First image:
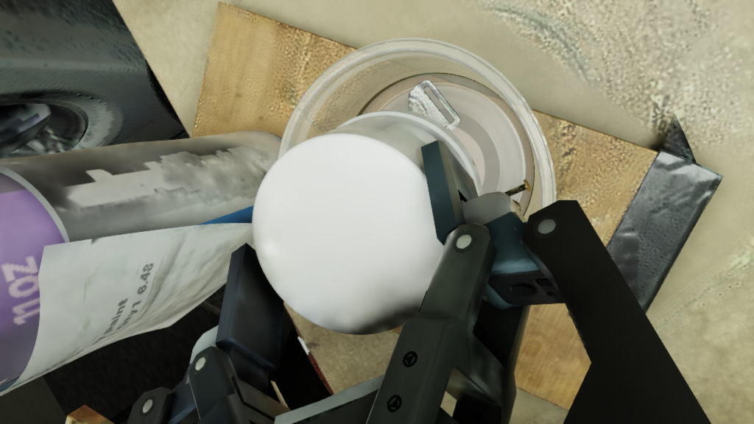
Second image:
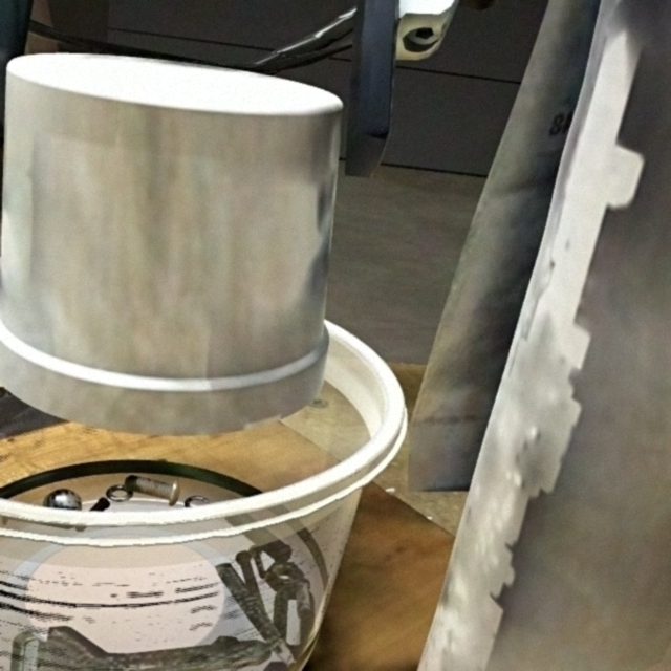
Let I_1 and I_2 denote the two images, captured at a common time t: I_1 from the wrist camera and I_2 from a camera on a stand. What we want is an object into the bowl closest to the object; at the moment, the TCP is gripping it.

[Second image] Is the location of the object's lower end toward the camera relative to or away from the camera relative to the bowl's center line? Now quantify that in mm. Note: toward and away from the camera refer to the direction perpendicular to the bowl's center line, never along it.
Away, 0.4 mm
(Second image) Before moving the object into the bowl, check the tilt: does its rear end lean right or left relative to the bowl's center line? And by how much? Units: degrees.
0°
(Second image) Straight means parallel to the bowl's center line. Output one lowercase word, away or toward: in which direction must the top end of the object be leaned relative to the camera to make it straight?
toward
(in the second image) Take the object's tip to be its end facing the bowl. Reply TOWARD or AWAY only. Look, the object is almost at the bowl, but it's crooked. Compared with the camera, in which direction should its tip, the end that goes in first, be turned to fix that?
AWAY
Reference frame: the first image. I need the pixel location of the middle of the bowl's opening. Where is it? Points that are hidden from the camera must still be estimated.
x=405, y=190
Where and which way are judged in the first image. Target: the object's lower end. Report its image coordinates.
x=394, y=198
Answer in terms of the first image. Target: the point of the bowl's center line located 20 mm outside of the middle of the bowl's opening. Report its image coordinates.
x=391, y=199
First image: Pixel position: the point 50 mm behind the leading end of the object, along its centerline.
x=354, y=231
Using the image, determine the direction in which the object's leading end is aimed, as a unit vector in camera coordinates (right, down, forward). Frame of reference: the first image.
[0.28, -0.23, 0.93]
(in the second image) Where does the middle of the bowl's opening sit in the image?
x=140, y=367
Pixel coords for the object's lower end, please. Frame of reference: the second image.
x=163, y=357
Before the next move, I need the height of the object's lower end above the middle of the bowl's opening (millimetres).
2.5 mm
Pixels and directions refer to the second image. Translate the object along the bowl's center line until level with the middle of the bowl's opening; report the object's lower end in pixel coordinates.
x=163, y=367
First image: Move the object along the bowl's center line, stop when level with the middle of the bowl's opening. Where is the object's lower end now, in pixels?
x=395, y=197
